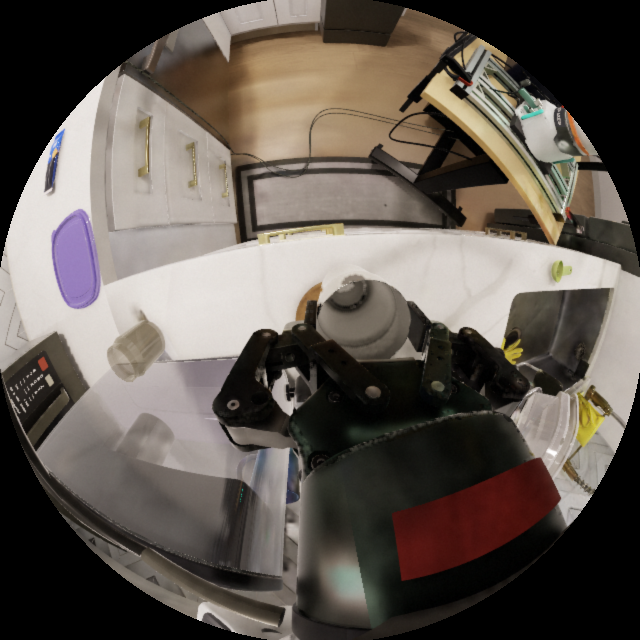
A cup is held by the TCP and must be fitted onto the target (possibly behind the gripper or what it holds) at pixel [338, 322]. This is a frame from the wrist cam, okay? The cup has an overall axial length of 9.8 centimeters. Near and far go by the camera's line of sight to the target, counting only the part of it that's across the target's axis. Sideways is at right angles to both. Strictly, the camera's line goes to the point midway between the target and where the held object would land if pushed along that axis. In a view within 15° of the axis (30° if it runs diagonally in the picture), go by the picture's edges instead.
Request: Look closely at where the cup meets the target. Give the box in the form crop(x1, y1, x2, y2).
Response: crop(240, 130, 500, 390)
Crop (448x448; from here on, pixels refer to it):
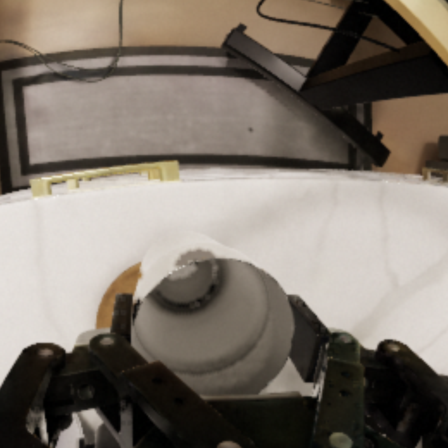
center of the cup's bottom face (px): [183, 273]
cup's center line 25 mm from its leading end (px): [189, 285]
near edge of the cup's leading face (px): [170, 238]
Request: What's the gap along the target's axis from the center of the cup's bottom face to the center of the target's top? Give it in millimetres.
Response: Hard to tell from this far: probably 0 to 13 mm. A closer look would settle it.
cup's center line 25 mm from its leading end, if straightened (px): [189, 284]
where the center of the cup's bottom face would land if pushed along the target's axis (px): [182, 271]
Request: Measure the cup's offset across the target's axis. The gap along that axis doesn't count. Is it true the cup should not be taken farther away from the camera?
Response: No
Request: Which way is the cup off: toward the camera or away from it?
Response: Toward the camera, 36.1 mm.
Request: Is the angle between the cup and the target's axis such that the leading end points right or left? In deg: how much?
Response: 1° right
